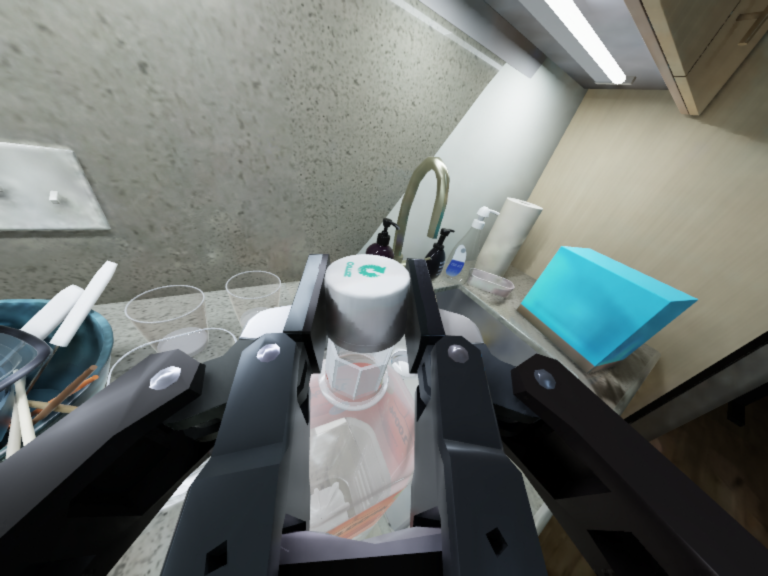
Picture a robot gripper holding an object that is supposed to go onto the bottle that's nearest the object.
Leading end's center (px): (366, 321)
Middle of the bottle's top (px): (362, 342)
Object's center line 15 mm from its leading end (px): (367, 291)
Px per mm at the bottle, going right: 2.4
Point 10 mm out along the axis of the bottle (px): (366, 324)
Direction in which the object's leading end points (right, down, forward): [-0.08, 0.83, 0.56]
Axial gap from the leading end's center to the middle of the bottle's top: 8.5 mm
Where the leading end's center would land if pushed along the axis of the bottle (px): (362, 336)

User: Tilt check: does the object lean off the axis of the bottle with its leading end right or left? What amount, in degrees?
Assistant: 8° right

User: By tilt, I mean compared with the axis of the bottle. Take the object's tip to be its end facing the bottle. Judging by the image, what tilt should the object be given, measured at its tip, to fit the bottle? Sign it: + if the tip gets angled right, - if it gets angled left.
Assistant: -8°

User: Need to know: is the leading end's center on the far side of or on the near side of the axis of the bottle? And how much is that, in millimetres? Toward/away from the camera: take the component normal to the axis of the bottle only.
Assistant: 3.3 mm to the far side

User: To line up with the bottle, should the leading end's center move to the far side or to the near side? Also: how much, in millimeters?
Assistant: 3.3 mm to the near side
